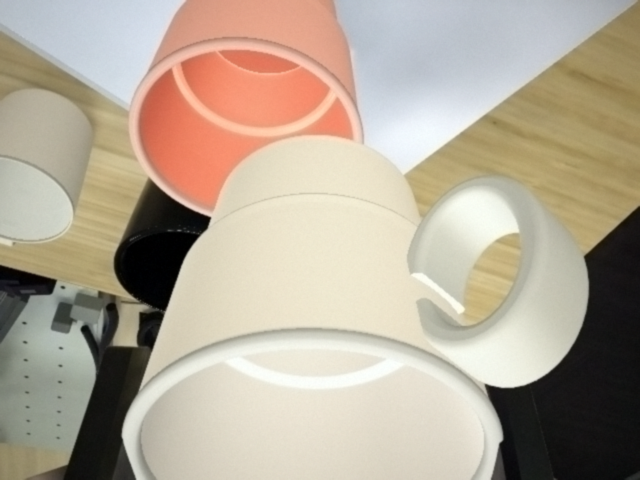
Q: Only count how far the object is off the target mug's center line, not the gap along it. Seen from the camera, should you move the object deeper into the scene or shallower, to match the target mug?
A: Deeper
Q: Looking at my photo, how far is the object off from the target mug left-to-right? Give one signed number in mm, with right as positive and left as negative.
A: +19.1 mm
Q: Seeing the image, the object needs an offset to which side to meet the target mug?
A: The left
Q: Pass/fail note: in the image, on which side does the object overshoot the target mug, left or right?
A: Right
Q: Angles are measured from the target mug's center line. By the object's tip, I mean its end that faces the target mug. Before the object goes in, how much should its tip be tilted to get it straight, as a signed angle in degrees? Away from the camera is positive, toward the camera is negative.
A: -7°
